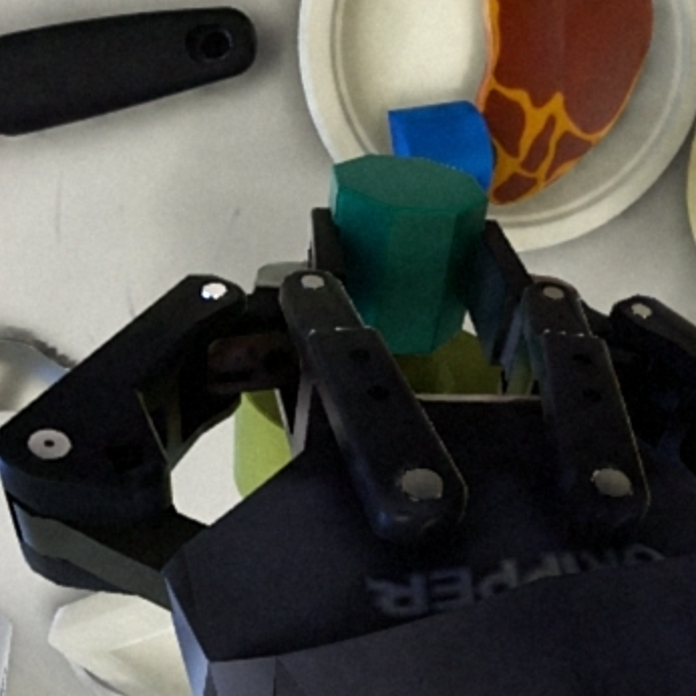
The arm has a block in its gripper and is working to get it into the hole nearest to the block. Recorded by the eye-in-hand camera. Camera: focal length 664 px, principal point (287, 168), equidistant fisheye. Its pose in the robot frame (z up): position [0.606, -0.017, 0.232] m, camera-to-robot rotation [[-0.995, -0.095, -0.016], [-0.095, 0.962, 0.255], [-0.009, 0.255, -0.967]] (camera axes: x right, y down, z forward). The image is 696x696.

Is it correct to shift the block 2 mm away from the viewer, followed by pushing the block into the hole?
No. Swing the block's tail end 5° away from the viewer, pivoting on its leading end. Then make that move, and guide it straight in.

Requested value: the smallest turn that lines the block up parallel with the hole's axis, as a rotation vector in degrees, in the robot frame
[6, 0, 0]

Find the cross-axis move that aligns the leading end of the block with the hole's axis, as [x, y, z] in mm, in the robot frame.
[-0.1, 0.0, -2.2]

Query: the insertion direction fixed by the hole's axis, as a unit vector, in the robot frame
[-0.03, 1.00, 0.00]

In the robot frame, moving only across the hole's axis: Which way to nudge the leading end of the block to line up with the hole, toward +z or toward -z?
-z
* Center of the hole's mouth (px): (379, 367)
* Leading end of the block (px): (388, 315)
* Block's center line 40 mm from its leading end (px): (410, 178)
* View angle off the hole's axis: 59°
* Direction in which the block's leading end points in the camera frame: [-0.07, 0.93, 0.35]
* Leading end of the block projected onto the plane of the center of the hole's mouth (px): (380, 371)
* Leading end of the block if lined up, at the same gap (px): (388, 311)
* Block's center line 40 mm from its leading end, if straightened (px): (406, 174)
